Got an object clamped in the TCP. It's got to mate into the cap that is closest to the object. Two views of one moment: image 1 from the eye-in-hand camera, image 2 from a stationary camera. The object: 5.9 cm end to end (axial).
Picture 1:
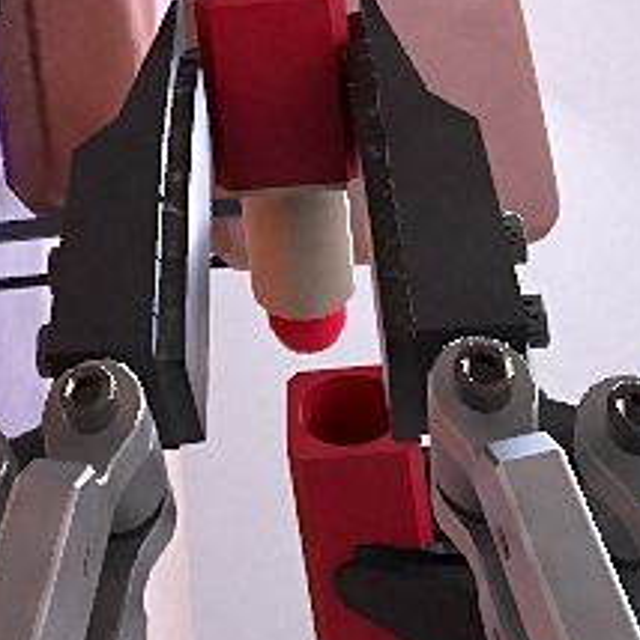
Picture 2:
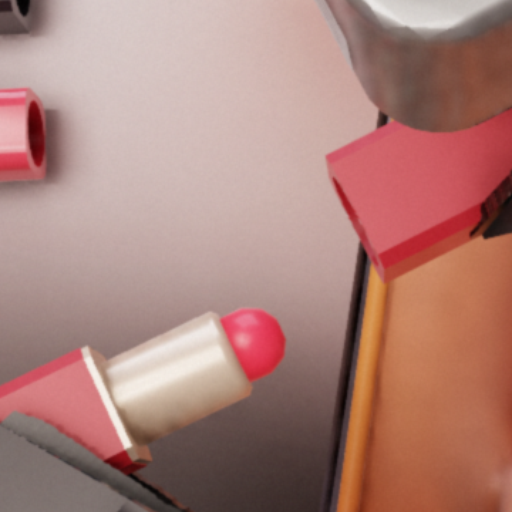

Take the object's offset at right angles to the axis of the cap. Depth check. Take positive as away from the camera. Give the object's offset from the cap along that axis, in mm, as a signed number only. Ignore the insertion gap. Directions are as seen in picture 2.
+2.6

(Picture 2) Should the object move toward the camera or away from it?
toward

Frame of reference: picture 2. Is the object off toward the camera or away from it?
away

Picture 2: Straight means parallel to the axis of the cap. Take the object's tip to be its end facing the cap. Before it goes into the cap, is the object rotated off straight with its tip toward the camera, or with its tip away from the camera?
It's rotated with its tip away from the camera.

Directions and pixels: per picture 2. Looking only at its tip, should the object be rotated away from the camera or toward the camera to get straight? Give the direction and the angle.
Toward the camera, 1.5°

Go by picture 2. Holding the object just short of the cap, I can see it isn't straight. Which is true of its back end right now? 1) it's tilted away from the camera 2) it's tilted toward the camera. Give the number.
2

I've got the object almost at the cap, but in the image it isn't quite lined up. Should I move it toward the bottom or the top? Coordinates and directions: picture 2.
top
